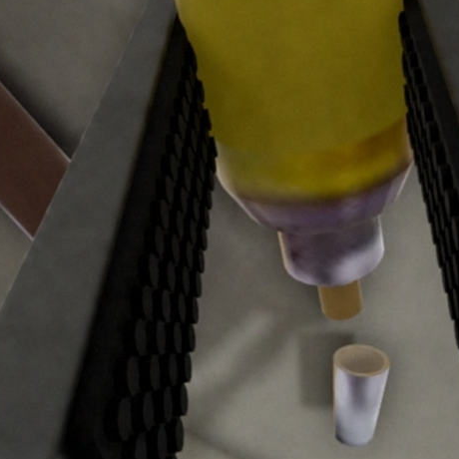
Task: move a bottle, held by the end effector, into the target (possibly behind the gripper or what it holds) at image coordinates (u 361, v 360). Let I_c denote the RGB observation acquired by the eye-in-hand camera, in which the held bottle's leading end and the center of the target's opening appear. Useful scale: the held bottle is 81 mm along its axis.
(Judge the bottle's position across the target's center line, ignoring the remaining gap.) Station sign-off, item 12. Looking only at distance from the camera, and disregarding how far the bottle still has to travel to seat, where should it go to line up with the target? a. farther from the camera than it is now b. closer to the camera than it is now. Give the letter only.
a

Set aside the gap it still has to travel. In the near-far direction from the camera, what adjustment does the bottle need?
Move it farther from the camera.

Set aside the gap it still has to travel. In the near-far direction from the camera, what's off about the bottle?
It's too near the camera.

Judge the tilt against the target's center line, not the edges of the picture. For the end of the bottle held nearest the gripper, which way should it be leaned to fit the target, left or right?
right

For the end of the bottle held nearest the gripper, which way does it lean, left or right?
left

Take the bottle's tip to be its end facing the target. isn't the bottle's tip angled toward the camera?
no

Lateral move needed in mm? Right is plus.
5 mm

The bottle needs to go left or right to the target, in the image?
Right

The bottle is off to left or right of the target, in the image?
Left
